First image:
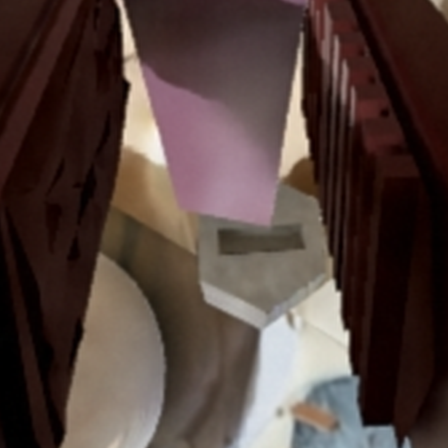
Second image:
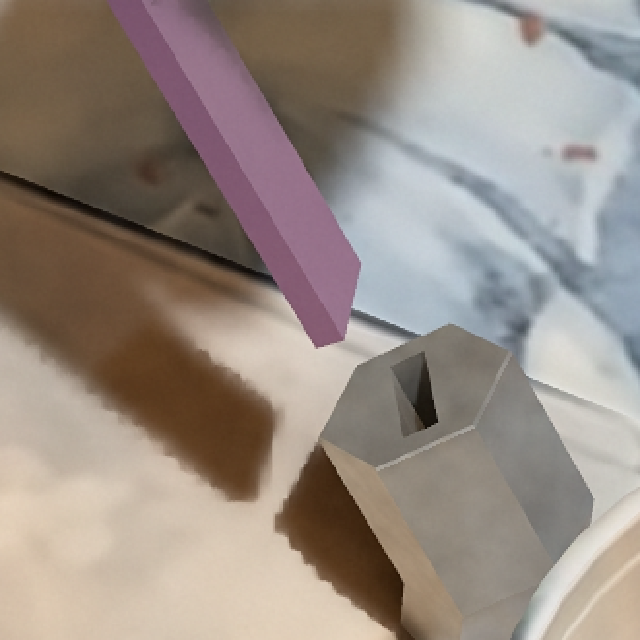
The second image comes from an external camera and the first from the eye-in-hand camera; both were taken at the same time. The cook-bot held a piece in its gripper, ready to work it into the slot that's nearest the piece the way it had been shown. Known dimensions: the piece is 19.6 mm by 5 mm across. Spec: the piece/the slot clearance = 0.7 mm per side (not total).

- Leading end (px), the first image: (226, 206)
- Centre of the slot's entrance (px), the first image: (261, 239)
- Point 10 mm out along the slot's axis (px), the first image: (262, 229)
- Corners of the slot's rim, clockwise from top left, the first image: (217, 229), (302, 223), (305, 249), (218, 255)
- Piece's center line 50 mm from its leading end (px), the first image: (222, 119)
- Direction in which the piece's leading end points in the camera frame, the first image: [-0.04, 0.45, 0.89]
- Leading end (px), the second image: (339, 305)
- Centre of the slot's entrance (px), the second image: (413, 394)
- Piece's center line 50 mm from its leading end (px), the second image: (195, 64)
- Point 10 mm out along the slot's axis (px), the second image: (387, 349)
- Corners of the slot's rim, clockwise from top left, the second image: (389, 366), (423, 350), (438, 422), (403, 438)
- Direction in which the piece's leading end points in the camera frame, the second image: [0.44, 0.73, 0.52]
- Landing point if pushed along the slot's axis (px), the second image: (409, 425)
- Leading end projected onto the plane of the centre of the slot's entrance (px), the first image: (228, 234)
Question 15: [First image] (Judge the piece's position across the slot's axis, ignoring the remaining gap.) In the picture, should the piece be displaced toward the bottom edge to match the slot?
Yes
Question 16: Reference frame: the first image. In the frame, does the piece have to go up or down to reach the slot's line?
It has to go down in the frame.
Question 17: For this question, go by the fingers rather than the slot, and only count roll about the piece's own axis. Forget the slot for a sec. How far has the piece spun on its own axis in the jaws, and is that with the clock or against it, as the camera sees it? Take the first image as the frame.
13 degrees with the clock
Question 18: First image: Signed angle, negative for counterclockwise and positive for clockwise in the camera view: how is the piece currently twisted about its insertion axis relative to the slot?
15°
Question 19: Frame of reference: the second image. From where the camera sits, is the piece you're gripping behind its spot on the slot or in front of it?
In front
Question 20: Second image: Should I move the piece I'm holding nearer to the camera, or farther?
I should move it farther.
